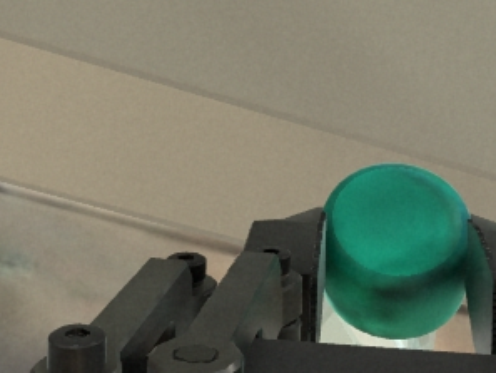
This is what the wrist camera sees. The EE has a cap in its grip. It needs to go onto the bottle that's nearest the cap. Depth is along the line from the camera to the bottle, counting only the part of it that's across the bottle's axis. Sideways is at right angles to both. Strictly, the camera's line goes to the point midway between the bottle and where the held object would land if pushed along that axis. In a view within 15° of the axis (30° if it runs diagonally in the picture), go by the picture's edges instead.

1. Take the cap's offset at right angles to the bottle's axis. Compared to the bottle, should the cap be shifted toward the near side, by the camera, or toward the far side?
Toward the near side, 1.4 mm.
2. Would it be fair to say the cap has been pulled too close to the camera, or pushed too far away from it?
pushed
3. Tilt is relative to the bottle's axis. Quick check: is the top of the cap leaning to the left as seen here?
Yes.
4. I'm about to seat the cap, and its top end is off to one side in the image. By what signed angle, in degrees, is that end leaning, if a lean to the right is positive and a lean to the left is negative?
-19°
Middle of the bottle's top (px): (385,306)
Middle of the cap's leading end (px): (393,272)
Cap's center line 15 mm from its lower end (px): (396,227)
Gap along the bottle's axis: 7.8 mm
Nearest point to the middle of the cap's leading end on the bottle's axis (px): (401,287)
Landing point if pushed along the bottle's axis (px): (377,290)
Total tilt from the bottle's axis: 22°
